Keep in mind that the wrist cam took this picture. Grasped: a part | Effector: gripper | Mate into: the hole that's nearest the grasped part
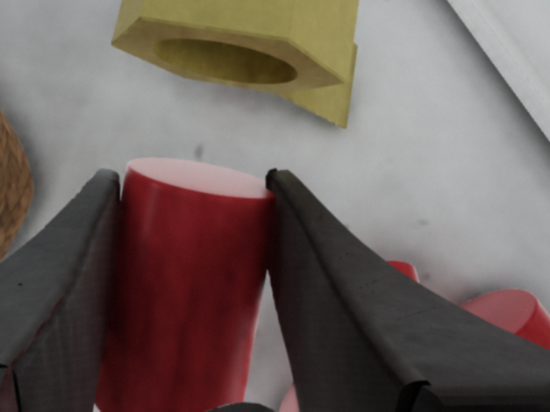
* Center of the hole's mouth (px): (223, 63)
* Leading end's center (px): (203, 175)
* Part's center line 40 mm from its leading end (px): (172, 347)
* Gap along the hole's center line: 28.6 mm
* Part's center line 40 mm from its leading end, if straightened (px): (167, 363)
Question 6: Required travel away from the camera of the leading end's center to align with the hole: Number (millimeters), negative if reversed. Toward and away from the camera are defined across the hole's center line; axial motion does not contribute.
+7.0
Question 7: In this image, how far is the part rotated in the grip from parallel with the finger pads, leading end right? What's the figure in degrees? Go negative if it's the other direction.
+9
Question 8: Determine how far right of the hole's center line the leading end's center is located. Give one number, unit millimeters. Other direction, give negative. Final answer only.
+0.5
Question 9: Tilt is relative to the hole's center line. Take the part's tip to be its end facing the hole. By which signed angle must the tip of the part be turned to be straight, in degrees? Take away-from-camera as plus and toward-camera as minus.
+11°
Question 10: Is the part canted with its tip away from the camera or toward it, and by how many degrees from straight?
Tip toward the camera, 11°
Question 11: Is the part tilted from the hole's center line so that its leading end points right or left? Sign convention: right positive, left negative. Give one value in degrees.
-1
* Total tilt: 11°
